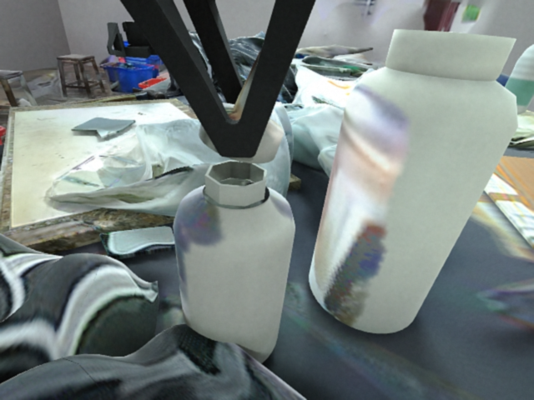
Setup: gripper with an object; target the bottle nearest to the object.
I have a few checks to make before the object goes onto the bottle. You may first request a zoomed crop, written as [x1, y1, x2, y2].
[170, 110, 290, 230]
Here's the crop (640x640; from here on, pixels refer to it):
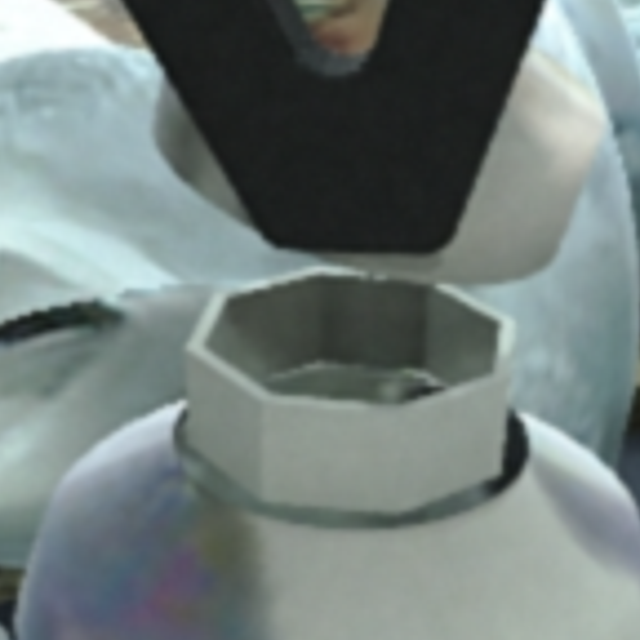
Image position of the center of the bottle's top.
(356, 333)
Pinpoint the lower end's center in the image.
(360, 185)
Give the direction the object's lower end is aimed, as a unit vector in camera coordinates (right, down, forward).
[-0.32, 0.80, 0.51]
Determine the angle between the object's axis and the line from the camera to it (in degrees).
67.6°
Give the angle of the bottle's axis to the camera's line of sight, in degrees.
63.9°
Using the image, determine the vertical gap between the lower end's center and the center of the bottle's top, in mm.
14.3 mm
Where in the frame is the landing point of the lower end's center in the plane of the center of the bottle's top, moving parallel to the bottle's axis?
(357, 330)
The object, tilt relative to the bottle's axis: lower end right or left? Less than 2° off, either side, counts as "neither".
left
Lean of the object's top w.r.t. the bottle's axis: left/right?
right
